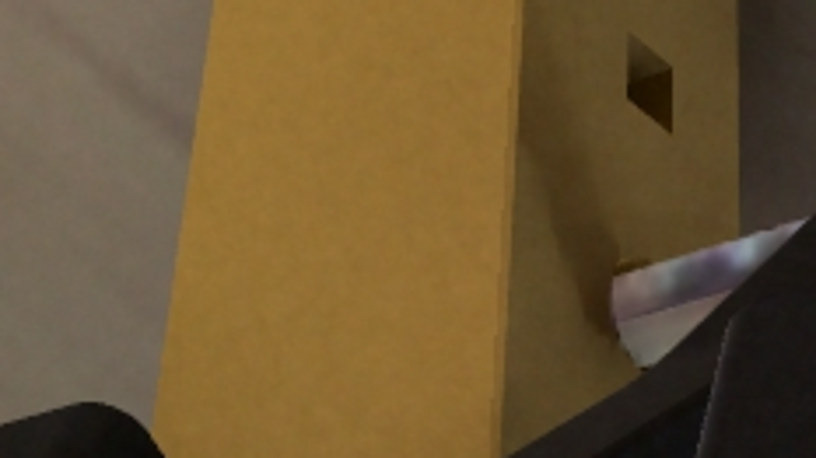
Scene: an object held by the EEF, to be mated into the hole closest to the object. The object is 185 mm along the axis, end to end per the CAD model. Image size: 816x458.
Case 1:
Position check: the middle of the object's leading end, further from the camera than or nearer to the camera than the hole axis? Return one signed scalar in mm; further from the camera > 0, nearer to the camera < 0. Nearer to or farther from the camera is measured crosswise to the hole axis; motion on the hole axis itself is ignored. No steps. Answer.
-4.7
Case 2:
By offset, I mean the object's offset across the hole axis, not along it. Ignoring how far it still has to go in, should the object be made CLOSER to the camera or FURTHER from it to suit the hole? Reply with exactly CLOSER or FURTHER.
FURTHER
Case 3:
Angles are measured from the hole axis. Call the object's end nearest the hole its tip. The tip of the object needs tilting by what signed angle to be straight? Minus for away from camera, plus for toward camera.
-9°
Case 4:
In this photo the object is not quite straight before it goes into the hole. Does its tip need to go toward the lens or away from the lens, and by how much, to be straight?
Away from the lens, 9°
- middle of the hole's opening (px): (647, 316)
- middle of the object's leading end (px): (627, 322)
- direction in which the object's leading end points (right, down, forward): [-0.90, 0.29, 0.32]
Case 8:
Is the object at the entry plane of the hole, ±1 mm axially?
yes
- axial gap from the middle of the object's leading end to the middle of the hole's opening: 1.0 mm
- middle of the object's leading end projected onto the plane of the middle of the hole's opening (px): (615, 325)
